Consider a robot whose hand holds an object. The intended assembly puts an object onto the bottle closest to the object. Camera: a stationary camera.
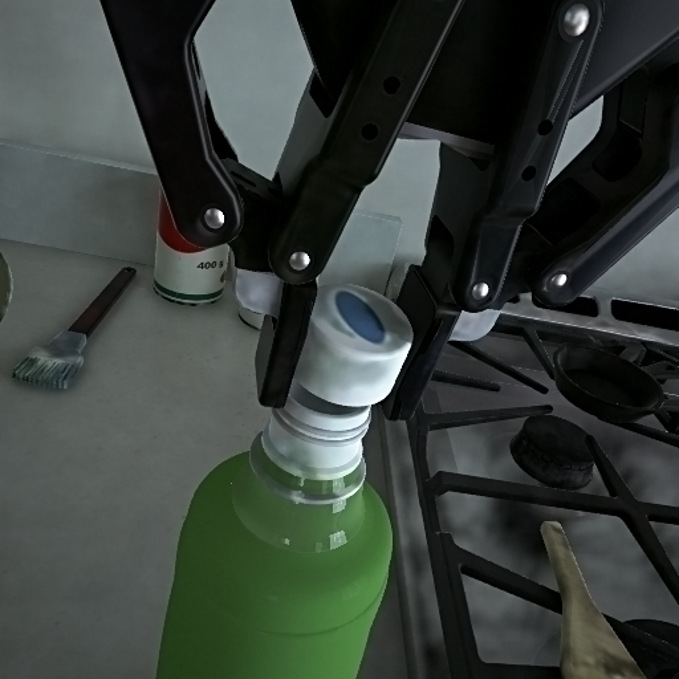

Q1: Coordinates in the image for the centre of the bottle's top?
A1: [326, 388]
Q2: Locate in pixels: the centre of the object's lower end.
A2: [340, 365]
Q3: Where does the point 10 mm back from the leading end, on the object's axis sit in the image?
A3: [351, 337]
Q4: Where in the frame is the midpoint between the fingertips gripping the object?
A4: [330, 390]
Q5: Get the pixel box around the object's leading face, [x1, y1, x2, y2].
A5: [285, 328, 393, 406]
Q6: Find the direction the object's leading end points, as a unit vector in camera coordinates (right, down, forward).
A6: [-0.28, 0.75, 0.60]
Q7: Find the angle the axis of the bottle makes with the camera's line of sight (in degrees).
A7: 57
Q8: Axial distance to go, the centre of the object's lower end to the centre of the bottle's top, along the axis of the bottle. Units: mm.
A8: 6.7 mm
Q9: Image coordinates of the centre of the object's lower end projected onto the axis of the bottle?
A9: [331, 367]
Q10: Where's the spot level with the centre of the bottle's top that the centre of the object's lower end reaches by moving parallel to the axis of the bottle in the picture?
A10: [335, 386]
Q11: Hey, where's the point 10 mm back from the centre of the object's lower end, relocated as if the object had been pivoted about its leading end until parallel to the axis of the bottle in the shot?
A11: [348, 333]
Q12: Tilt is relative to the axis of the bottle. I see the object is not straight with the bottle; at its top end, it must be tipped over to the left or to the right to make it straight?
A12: It must be tipped to the left.
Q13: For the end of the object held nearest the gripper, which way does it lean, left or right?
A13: right
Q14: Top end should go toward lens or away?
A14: away
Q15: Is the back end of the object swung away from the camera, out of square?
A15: No
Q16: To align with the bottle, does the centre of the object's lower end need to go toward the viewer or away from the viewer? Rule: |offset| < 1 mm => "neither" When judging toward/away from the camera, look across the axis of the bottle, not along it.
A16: Toward
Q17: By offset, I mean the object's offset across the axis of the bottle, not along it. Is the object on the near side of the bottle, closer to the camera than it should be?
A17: No
